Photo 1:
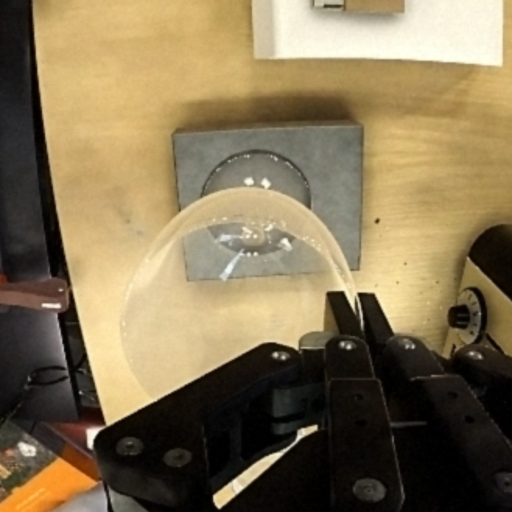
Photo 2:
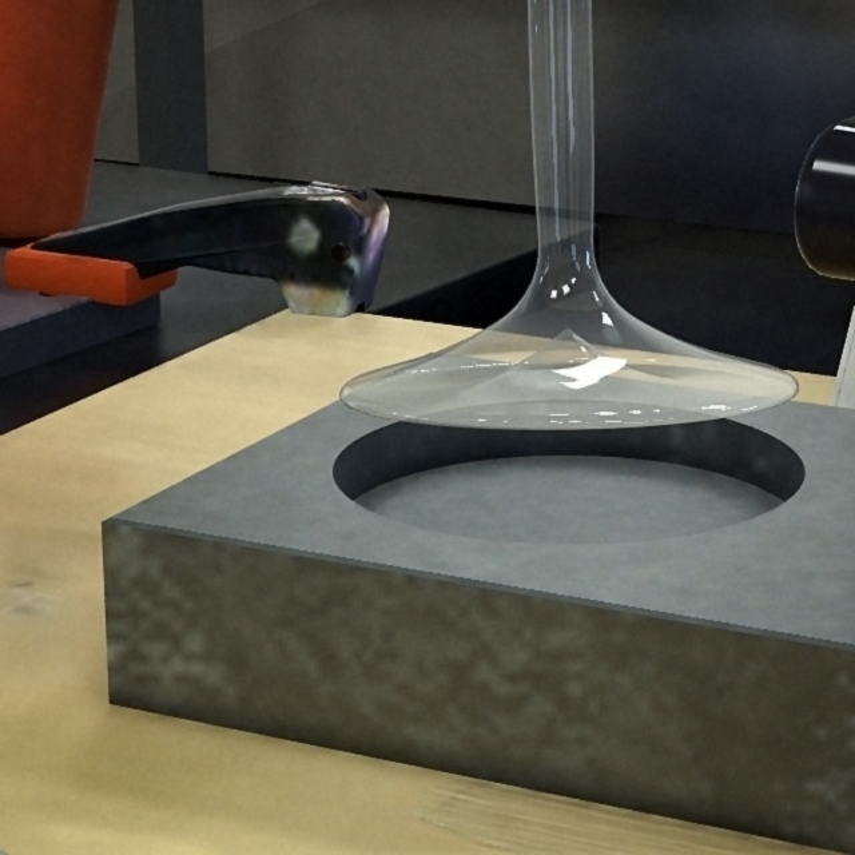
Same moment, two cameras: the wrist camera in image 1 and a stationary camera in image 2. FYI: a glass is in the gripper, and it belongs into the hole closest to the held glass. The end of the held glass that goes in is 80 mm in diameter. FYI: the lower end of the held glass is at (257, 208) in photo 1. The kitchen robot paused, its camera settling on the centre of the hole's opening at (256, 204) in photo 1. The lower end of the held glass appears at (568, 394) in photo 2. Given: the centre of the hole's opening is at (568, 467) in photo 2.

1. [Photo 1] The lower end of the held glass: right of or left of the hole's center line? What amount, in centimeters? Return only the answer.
left, 0.01 cm
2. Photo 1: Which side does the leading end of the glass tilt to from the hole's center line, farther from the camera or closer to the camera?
farther
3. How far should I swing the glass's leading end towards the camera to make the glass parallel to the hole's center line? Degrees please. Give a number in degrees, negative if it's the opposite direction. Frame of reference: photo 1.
6.9
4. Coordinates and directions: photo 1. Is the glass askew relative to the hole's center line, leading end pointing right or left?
right
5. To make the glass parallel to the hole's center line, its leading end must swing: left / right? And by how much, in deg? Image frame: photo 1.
left, 3.6°
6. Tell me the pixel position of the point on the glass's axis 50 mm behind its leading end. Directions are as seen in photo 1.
(254, 224)
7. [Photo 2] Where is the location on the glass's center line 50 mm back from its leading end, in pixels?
(563, 107)
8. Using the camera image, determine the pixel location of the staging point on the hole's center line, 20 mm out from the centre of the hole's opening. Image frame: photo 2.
(568, 357)
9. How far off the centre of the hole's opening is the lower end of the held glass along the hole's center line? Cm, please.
1.31 cm
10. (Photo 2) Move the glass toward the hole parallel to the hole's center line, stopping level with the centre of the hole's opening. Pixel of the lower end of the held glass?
(568, 466)
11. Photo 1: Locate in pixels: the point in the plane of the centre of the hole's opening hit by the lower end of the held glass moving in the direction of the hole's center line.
(256, 203)
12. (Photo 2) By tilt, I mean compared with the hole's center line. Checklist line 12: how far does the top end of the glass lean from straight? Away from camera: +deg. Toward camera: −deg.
7.6°
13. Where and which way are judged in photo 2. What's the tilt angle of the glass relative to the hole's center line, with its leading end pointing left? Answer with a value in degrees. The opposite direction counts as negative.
-1.2
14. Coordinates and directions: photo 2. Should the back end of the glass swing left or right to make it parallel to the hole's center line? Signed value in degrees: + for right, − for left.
1.2
